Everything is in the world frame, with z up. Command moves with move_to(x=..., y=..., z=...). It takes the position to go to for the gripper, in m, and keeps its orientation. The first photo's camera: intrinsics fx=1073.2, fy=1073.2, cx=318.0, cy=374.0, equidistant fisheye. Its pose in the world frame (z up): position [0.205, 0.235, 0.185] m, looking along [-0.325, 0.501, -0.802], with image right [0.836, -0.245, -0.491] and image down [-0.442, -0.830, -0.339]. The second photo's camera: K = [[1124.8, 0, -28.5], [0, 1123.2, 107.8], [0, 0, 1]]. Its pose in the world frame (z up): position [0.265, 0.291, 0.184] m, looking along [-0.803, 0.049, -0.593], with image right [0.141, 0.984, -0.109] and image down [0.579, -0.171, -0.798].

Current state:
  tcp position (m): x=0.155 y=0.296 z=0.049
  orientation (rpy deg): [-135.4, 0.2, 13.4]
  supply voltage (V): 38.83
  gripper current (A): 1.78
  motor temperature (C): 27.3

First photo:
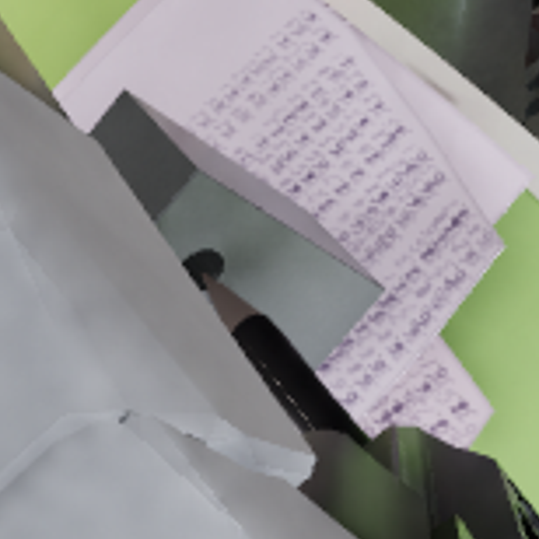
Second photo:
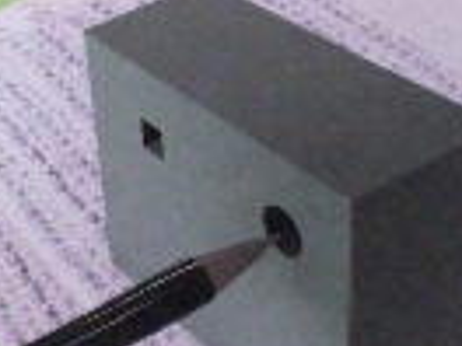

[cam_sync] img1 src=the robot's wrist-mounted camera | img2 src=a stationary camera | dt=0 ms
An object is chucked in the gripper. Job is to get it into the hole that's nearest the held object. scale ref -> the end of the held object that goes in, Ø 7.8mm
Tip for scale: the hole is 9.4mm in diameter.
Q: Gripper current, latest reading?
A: 1.78 A

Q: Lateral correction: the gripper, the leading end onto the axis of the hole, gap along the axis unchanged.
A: move_to(x=0.155, y=0.296, z=0.049)
